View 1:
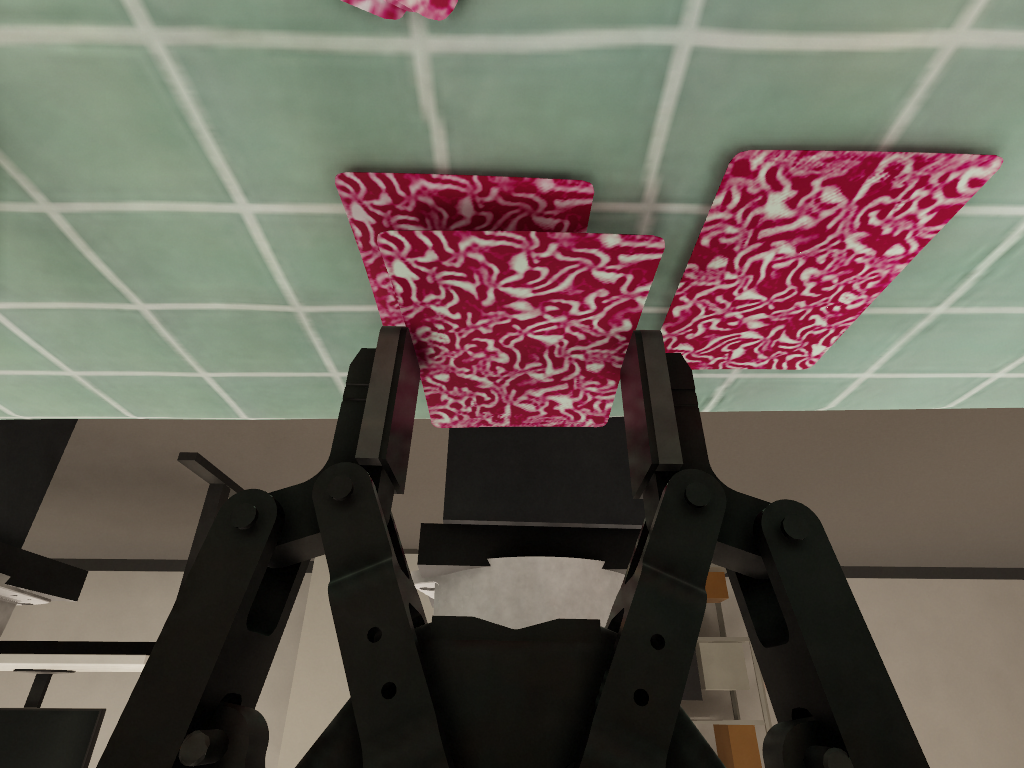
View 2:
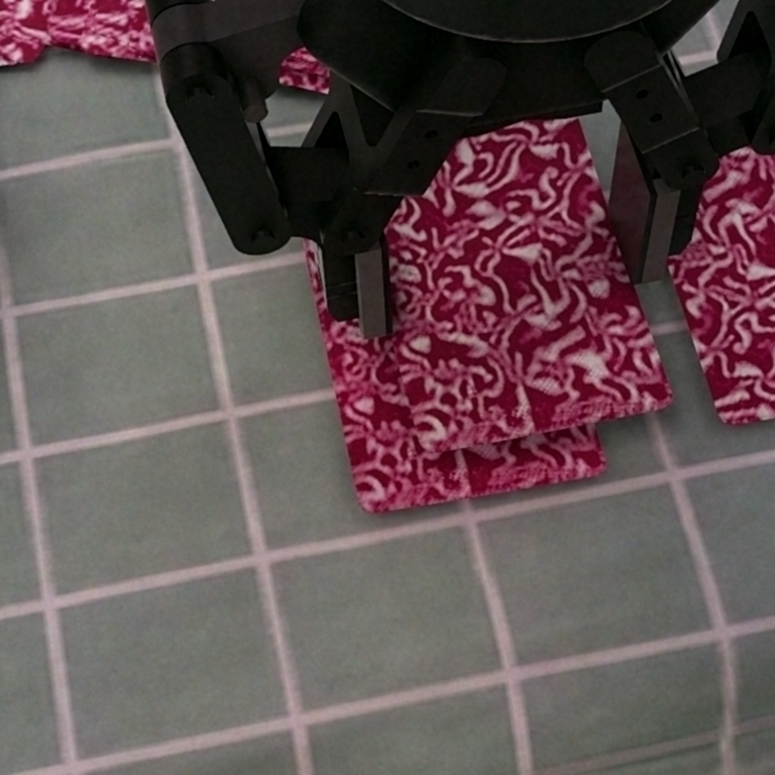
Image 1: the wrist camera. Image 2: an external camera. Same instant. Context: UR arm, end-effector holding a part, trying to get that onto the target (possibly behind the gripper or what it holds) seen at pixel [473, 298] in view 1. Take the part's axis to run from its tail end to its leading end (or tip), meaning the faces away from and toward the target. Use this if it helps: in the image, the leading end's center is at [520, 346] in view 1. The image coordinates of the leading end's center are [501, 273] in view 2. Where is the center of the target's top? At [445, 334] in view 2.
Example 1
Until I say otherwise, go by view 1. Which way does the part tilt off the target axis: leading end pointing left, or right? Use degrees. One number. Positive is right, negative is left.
+1
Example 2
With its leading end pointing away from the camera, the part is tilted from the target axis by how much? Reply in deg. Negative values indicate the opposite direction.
0
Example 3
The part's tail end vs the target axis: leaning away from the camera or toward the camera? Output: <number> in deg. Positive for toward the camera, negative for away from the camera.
0
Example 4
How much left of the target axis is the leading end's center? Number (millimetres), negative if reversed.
-13
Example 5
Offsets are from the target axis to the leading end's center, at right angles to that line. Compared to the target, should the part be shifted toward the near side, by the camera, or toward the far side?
Toward the far side, 3 mm.
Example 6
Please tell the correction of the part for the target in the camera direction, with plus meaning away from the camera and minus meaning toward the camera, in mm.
+3 mm
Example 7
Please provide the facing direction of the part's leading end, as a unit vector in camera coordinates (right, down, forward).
[0.02, -0.87, 0.50]
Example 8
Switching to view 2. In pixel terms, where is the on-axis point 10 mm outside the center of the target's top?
[447, 311]
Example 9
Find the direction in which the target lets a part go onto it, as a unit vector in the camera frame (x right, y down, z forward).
[0.00, 0.49, 0.87]
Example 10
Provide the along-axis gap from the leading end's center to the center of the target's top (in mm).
18 mm
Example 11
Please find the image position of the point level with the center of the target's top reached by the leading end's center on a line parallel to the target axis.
[497, 314]
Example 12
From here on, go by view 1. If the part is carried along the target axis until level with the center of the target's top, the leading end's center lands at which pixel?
[520, 292]
